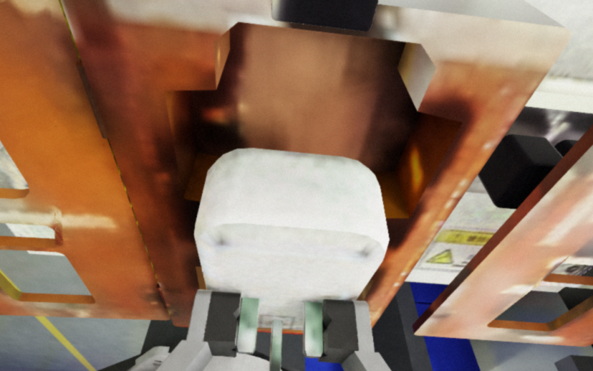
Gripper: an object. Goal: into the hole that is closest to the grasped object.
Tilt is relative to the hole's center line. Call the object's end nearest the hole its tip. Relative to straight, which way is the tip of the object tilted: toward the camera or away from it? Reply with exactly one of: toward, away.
toward
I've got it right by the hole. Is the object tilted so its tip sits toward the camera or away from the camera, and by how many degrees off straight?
Tip toward the camera, 6.2°
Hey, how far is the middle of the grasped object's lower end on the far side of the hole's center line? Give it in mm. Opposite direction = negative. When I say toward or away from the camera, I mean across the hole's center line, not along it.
23.2
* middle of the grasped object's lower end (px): (286, 223)
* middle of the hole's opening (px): (306, 166)
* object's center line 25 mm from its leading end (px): (283, 280)
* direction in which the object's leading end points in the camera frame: [0.03, -0.82, 0.57]
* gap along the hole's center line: 6.2 mm
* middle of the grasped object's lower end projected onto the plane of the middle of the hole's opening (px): (286, 211)
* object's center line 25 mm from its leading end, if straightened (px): (284, 276)
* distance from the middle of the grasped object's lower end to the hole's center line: 24.5 mm
